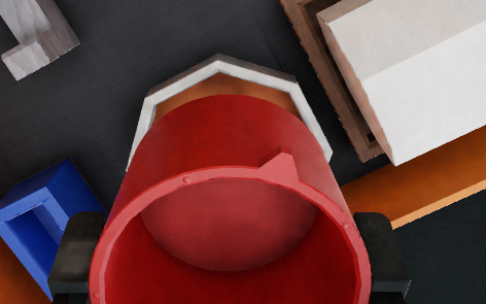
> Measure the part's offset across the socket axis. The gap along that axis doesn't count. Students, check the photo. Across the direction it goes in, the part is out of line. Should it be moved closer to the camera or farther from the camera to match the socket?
Farther
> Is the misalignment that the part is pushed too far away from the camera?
No
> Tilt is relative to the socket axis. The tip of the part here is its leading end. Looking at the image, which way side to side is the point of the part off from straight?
Left
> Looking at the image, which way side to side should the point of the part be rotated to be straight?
Right
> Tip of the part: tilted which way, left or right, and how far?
2° to the left
